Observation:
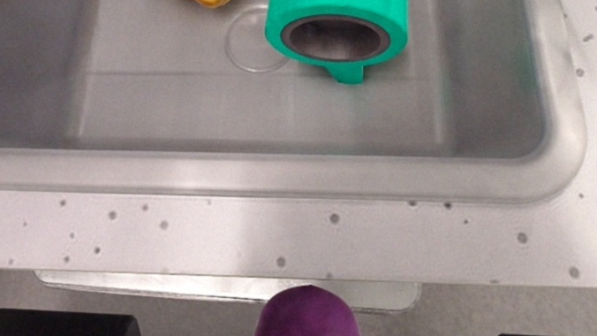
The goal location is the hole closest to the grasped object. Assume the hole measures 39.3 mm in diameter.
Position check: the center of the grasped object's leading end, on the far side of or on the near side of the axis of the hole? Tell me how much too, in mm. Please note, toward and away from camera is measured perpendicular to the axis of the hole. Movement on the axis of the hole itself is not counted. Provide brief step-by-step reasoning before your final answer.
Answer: Leading end at (311, 284), hole at (334, 41)
Gap along the axis ≈ 95.5 mm
Pushed straight in, it lands at (329, 40)
Its miss has a component of 0.7 px to the near side
Scale that way ≈ 1.0 px/mm
Offset = 0.7 / 1.0 = 0.7 mm
=> 0.7 mm to the near side
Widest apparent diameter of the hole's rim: 92 px
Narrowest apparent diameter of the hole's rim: 39 px
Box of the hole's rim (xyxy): [289, 19, 380, 59]
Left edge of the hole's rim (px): (289, 38)
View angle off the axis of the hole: 65°
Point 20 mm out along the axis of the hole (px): (331, 84)
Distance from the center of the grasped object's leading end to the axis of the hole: 2.3 mm
